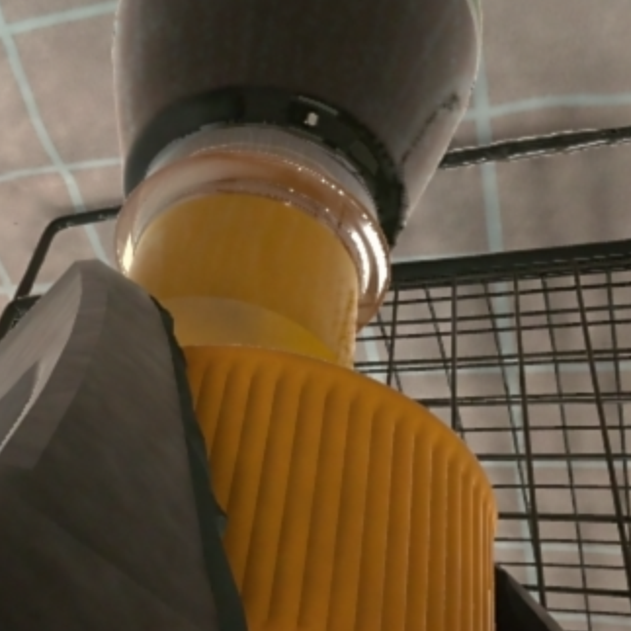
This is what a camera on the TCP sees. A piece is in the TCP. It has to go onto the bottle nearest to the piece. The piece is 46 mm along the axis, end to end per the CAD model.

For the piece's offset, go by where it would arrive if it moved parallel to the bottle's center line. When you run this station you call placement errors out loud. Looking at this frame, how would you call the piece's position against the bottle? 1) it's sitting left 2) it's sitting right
2

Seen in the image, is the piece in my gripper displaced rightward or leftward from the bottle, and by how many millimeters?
Rightward, 4.7 mm

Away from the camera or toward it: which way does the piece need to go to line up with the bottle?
away

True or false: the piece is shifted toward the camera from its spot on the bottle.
True
